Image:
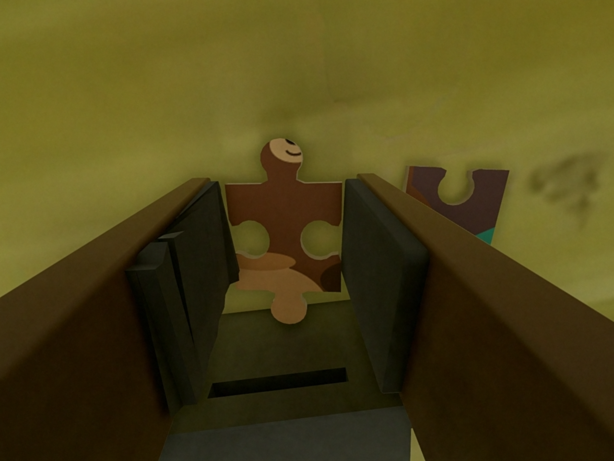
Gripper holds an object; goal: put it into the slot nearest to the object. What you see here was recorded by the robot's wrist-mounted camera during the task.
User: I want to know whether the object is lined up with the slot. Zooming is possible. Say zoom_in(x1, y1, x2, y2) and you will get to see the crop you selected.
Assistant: zoom_in(80, 101, 440, 461)
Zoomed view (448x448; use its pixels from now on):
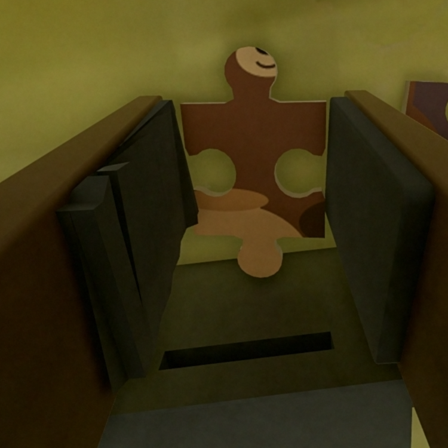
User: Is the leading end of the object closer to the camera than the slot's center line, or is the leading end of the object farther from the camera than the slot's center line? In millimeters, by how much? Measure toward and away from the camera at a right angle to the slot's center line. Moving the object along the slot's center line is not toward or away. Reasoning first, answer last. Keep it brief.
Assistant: Leading end at (261, 274), slot at (247, 350)
Gap along the axis ≈ 1.7 mm
Pushed straight in, it lands at (262, 280)
Its miss has a component of 64.4 px farther from the camera
Scale that way ≈ 3.43 px/mm
Offset = 64.4 / 3.43 = 18.8 mm
Answer: 18.8 mm farther
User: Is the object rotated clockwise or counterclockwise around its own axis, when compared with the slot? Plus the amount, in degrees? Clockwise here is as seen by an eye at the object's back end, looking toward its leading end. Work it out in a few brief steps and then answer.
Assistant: Across its leading end, its midline runs from (245, 273) to (276, 274)
Matched to the slot, that would run from (245, 275) to (276, 273)
So it's rolled about 9° clockwise
Answer: 9 degrees clockwise
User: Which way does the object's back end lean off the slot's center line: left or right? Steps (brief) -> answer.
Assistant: Leading end at (261, 274)
50 mm back along its center line: (249, 46)
If it were straight, that would be at (231, 47)
The difference has a component of 18.6 px right
At about 5.29 px/mm, that's 18.6 / 5.29 = 3.5 mm
Its back end leans asin(3.5 / 50) = 4° that way, so its leading end points left
Answer: right
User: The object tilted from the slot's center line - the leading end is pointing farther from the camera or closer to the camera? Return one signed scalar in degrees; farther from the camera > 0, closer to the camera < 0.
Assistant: -1
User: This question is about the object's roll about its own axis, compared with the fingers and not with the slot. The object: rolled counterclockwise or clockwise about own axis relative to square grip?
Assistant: clockwise
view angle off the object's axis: 55 degrees
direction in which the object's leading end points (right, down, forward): [0.03, 0.96, 0.27]
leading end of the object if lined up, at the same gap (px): (246, 342)
